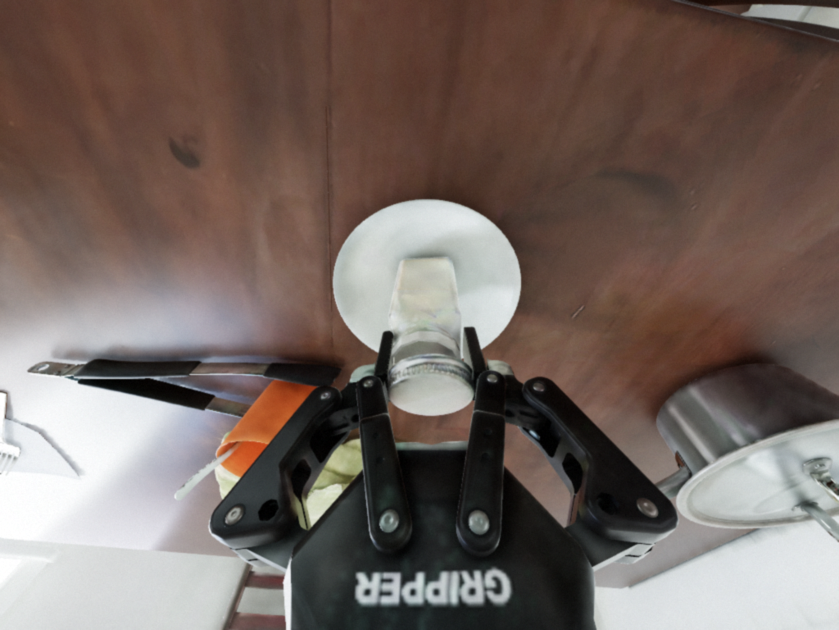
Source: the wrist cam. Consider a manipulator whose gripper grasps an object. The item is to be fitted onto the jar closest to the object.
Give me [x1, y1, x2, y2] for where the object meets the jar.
[350, 280, 520, 450]
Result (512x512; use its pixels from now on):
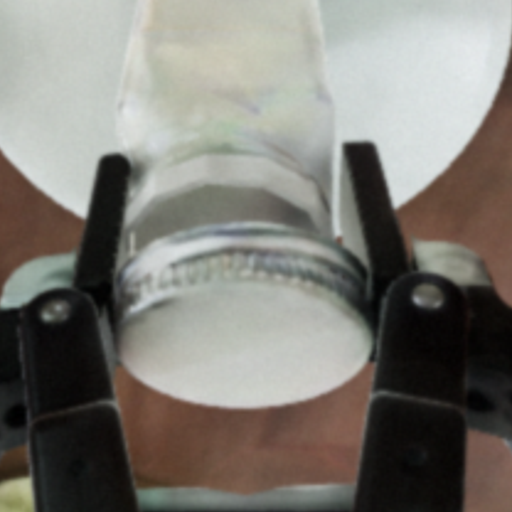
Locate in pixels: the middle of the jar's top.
(227, 260)
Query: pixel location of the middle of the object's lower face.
(242, 298)
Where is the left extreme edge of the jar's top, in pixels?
(119, 260)
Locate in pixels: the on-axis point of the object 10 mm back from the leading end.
(243, 351)
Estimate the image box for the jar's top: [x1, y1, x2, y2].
[120, 177, 335, 333]
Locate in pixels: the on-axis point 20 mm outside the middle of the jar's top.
(226, 351)
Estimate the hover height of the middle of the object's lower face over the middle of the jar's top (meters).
0.0073
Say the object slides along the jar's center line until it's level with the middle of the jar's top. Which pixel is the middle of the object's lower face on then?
(242, 267)
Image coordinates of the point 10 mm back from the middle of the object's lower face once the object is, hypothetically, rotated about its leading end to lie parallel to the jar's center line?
(243, 344)
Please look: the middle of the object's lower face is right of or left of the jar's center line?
Right
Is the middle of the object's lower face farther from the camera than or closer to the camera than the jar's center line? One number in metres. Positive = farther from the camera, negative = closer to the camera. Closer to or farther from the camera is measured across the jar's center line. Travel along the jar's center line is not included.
0.0016
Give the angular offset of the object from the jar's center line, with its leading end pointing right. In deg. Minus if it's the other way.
0
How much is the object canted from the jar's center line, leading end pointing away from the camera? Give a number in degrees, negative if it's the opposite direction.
-11
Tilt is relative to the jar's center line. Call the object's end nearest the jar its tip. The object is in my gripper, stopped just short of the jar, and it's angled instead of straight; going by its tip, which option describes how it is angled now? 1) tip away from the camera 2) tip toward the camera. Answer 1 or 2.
2
